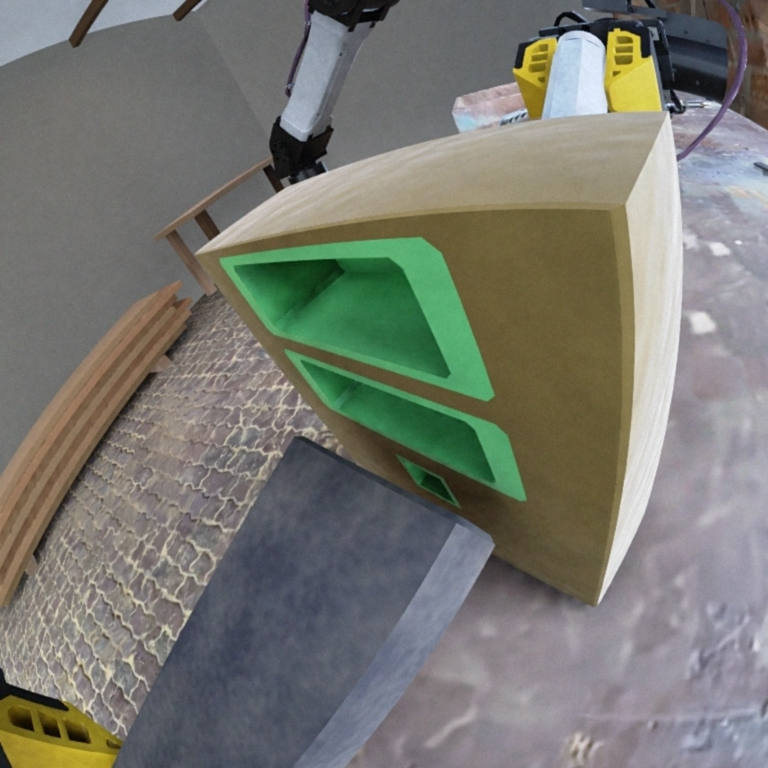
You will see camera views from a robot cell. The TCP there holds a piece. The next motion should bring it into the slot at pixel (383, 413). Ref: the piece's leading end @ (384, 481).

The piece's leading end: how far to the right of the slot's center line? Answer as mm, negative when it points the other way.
10.8

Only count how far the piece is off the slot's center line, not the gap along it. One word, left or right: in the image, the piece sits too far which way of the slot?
right

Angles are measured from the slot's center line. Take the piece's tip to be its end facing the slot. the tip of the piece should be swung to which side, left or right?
right

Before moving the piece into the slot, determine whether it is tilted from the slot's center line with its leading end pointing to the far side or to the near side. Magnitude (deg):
6° to the near side

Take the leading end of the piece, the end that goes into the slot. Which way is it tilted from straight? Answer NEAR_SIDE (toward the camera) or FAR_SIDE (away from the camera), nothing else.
NEAR_SIDE

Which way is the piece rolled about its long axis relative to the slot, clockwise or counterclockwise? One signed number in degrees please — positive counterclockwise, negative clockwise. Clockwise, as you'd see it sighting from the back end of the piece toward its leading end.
1

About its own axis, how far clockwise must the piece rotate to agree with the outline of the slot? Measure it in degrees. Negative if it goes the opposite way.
1

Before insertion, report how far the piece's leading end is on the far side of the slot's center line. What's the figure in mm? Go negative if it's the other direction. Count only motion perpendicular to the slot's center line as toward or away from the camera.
4.9

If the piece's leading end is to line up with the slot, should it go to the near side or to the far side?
Near side
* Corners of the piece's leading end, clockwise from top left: (294, 430), (467, 518), (500, 540), (338, 459)
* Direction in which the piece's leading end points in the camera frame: [0.50, -0.83, 0.26]
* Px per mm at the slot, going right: 4.2
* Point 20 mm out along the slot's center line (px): (327, 477)
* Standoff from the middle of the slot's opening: 11.4 mm
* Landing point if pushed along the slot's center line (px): (413, 446)
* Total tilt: 12°
